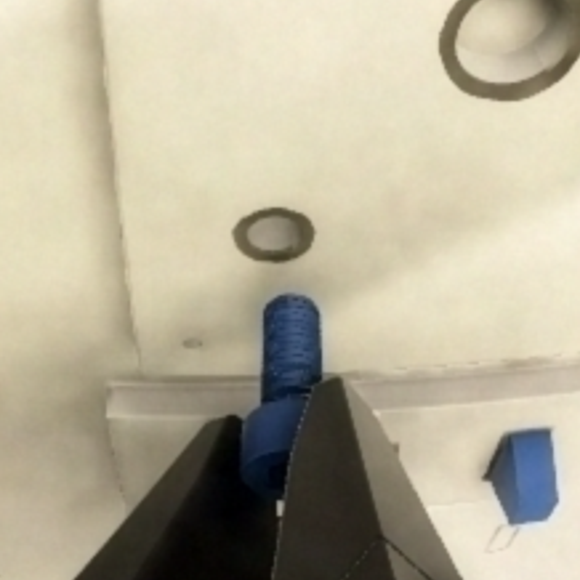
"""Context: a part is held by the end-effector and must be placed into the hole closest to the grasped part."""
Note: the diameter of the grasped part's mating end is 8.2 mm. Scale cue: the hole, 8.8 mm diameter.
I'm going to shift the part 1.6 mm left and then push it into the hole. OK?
Not yet. Tilt the part's rear end 3 degrees right and 5 degrees farther from the camera, pivoting on its leading end. Then make that move, and push it straight in.
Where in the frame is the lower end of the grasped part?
(291, 313)
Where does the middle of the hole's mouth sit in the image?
(274, 236)
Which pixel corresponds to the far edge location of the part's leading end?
(293, 331)
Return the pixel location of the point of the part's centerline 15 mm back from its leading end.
(292, 394)
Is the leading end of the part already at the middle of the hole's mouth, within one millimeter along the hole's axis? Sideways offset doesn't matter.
No
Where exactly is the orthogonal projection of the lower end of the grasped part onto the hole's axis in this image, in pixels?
(280, 314)
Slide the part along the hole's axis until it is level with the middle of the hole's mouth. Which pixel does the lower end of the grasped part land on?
(284, 234)
